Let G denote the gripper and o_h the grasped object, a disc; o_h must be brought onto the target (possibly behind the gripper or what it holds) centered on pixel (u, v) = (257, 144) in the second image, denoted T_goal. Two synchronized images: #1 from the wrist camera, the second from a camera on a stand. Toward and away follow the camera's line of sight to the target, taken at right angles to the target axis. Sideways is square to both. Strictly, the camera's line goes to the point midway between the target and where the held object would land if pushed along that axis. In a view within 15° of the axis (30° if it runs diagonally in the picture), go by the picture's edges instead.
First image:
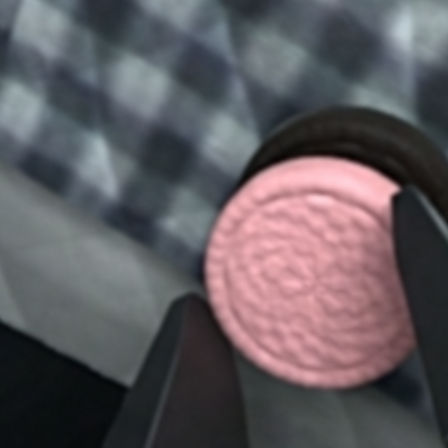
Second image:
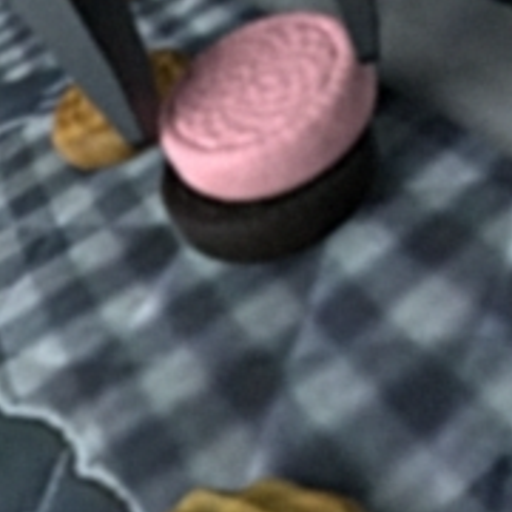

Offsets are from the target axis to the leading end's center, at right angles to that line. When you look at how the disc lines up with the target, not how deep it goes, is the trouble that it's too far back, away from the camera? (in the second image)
Yes
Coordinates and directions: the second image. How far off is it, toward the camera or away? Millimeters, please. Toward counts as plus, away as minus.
-1.7 mm
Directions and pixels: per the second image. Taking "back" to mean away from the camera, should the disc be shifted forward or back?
forward
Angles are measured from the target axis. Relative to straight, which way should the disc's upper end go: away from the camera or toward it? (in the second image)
Its upper end should go away from the camera.
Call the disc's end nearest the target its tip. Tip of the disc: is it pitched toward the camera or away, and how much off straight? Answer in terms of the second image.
Away, 3°
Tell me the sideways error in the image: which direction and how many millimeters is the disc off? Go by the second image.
Right, 5.1 mm
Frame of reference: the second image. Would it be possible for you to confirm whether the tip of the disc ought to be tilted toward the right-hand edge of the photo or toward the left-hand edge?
It ought to be tilted toward the left-hand edge.
